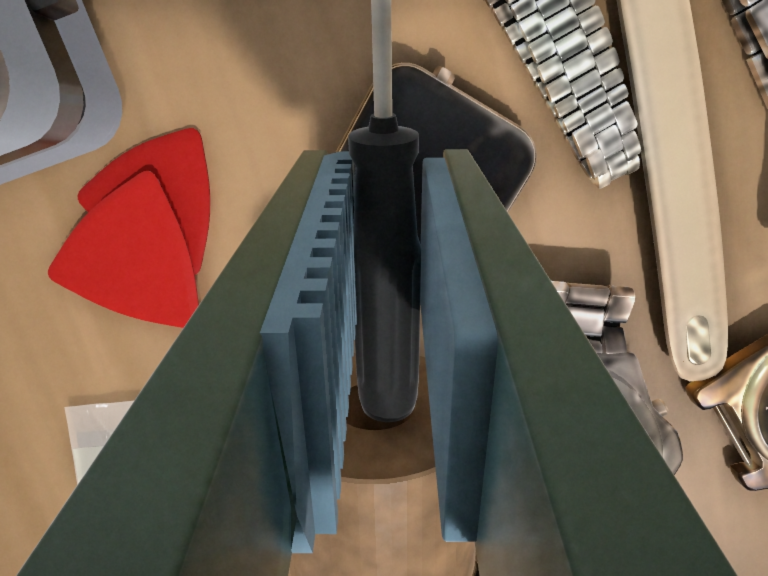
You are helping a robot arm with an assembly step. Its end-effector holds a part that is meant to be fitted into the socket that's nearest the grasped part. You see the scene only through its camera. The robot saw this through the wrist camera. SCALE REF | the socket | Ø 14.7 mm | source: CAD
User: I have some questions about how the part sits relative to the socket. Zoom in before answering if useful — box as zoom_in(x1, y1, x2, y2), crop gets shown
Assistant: zoom_in(220, 140, 570, 490)
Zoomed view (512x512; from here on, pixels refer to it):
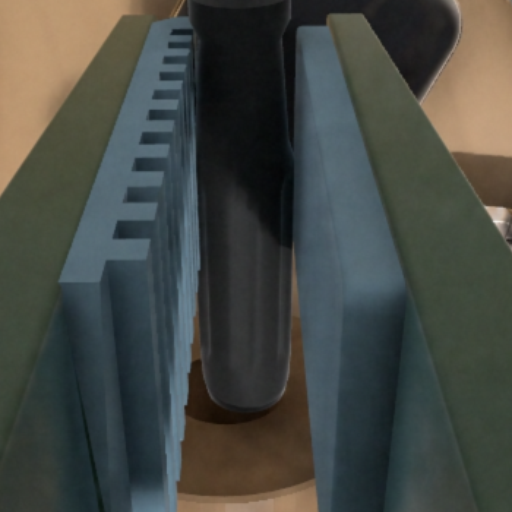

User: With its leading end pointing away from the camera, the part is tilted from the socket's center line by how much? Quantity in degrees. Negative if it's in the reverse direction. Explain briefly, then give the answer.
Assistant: Leading end at [246, 391]
30 mm back along its center line: [242, 167]
If it were straight, that would be at [241, 152]
The difference has a component of 13.1 px toward the camera
At about 3.36 px/mm, that's 13.1 / 3.36 = 3.9 mm
Its tail end leans asin(3.9 / 30) = 7° that way, so its leading end points away from the camera
Final answer: 7

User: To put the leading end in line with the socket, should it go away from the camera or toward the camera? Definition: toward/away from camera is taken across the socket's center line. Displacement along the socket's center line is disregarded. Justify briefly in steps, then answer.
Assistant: Leading end at [246, 391], socket at [228, 386]
Gap along the axis ≈ 2.5 mm
Pushed straight in, it lands at [246, 408]
Its miss has a component of 22.1 px toward the camera
Scale that way ≈ 4.96 px/mm
Offset = 22.1 / 4.96 = 4.5 mm
Final answer: Away
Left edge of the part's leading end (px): [206, 392]
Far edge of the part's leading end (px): [245, 364]
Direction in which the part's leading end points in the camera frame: [0.02, 0.85, 0.52]
